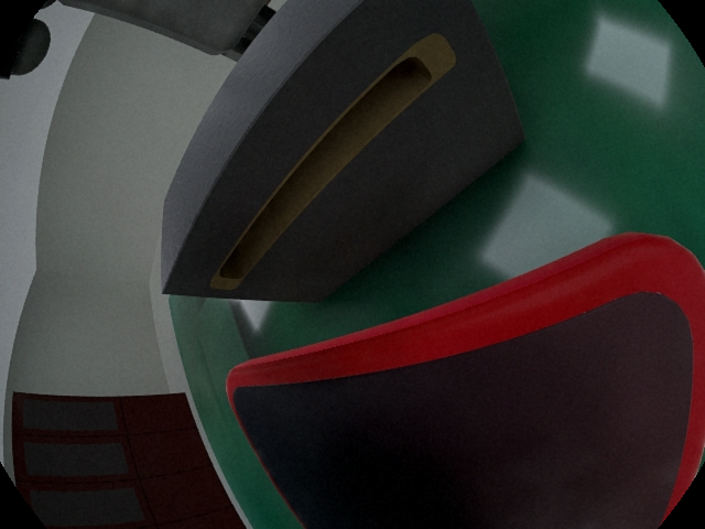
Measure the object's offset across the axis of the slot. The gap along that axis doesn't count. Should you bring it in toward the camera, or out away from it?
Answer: Out away from it
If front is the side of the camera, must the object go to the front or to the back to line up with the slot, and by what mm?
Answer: To the back, 14.8 mm.
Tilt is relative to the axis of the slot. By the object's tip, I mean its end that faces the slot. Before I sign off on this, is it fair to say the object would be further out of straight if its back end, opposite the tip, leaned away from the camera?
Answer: Yes
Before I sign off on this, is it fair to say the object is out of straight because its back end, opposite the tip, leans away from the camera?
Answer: Yes
